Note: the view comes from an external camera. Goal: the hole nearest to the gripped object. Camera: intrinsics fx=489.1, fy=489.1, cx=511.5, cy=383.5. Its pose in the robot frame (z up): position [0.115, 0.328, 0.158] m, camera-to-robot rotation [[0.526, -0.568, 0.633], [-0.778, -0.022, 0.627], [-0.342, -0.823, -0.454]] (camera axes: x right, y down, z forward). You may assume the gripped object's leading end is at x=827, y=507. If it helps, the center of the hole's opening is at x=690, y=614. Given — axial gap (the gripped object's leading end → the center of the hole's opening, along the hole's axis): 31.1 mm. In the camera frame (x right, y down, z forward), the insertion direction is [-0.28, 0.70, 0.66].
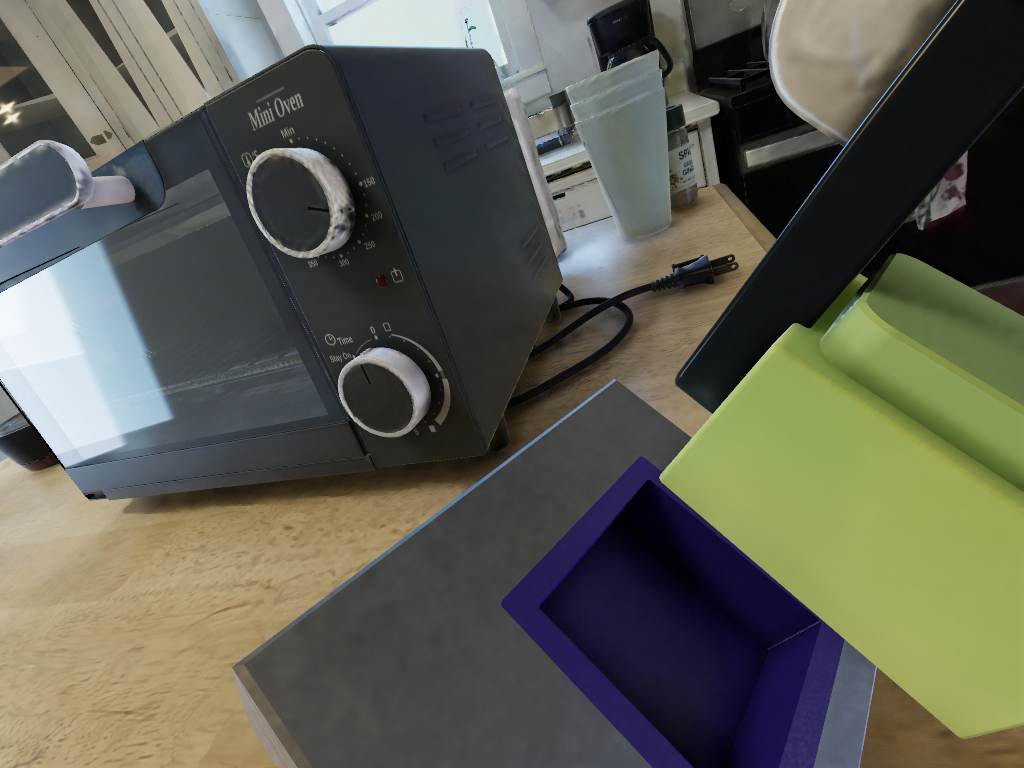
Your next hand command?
It's lined up and straight, so guide it straight in.

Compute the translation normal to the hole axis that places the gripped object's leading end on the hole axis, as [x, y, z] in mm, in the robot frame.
[-0.2, -0.3, -0.2]

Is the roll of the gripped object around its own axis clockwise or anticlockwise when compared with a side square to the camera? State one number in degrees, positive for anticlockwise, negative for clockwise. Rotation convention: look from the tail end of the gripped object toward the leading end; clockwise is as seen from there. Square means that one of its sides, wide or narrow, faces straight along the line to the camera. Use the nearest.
15

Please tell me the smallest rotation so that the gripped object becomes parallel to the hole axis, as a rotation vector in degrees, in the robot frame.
[-1, 0, 0]
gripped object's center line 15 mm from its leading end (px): x=939, y=424
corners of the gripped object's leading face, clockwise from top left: x=752, y=375, x=970, y=530, x=963, y=743, x=656, y=479
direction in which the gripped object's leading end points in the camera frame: [-0.30, 0.70, 0.65]
